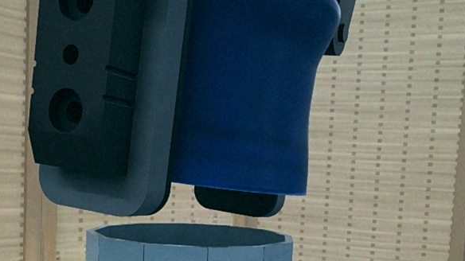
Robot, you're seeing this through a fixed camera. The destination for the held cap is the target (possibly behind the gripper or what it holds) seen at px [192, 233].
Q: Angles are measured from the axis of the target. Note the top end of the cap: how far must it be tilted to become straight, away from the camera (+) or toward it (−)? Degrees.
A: 2°

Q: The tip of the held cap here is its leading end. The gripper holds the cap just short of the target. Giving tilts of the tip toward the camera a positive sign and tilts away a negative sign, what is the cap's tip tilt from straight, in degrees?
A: -2°

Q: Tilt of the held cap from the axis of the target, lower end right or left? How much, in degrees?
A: 5° left

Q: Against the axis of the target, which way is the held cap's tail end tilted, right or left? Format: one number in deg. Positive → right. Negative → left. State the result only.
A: 5

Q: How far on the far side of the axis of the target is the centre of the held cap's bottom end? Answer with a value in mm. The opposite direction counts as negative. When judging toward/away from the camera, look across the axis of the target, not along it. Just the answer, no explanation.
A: 5.0

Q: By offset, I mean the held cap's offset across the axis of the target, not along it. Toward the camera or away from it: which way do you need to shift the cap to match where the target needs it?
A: Toward
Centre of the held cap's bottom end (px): (192, 178)
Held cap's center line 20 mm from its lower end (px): (204, 79)
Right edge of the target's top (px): (293, 237)
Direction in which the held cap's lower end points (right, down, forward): [-0.13, 0.98, 0.12]
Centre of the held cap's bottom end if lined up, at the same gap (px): (194, 179)
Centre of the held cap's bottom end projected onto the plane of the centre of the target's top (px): (190, 230)
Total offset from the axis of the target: 5.0 mm
